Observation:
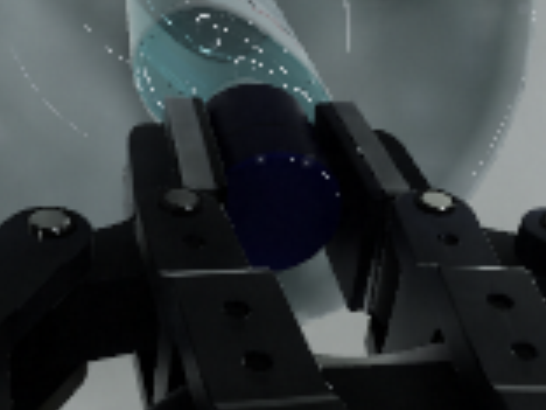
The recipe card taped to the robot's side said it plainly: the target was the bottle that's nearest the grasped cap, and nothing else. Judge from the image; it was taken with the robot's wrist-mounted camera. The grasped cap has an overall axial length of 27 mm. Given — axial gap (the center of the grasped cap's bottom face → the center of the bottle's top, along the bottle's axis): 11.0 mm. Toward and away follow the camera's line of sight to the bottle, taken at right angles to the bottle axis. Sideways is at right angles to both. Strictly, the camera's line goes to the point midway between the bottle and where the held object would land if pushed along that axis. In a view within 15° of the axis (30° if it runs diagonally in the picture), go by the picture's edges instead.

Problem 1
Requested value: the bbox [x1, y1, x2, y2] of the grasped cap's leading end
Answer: [186, 82, 309, 190]
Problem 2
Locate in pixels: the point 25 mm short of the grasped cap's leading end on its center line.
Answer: [271, 213]
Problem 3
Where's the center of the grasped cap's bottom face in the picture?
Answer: [248, 138]
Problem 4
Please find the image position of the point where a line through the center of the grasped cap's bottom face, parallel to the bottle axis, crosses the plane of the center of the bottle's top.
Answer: [240, 115]
